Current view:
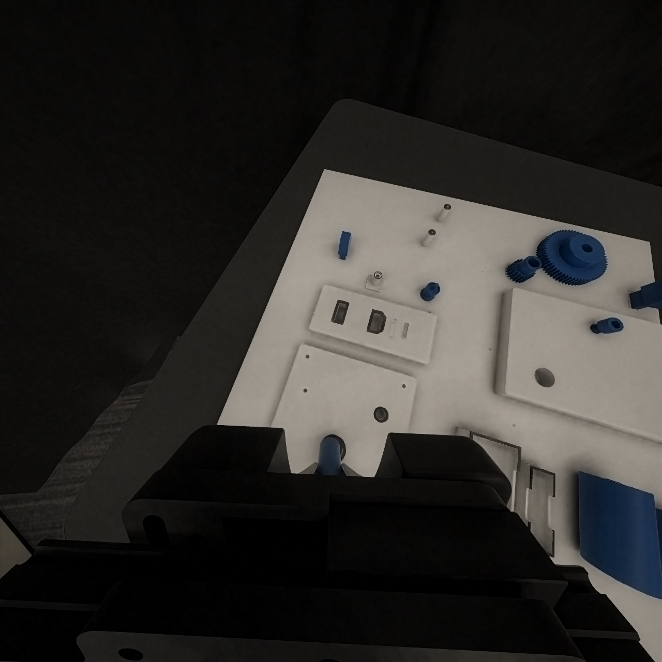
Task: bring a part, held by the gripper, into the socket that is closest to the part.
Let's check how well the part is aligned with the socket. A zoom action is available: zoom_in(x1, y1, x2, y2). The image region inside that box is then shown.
zoom_in(300, 410, 400, 510)
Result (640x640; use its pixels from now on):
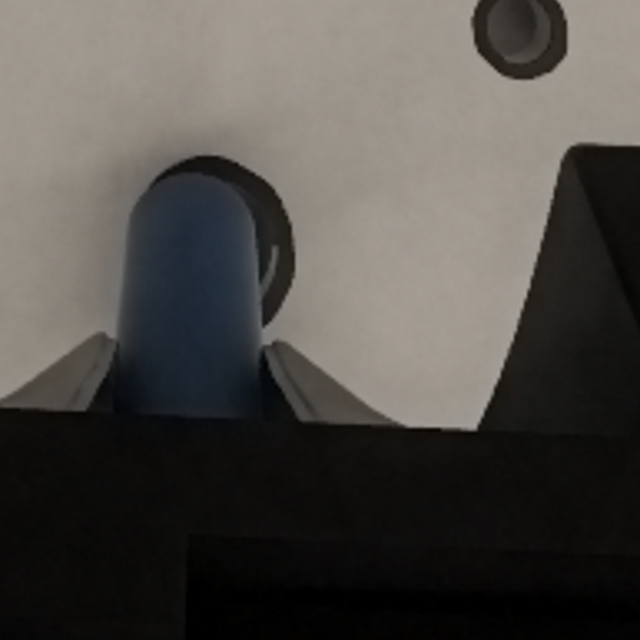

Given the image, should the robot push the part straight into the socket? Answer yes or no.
No. Swing the part's back end 15 degrees up in the image, pivoting on its leading end. Move the part 2.4 mm right and 3.1 mm down in the image. Then slide it straight in.
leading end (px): (190, 235)
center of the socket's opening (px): (210, 252)
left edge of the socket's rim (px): (143, 252)
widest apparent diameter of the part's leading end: 130 px
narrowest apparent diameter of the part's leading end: 128 px
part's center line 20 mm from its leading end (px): (188, 332)
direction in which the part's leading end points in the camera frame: [0.01, 0.02, 1.00]
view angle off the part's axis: 28 degrees
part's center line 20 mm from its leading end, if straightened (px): (188, 281)
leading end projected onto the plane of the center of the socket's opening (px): (191, 225)
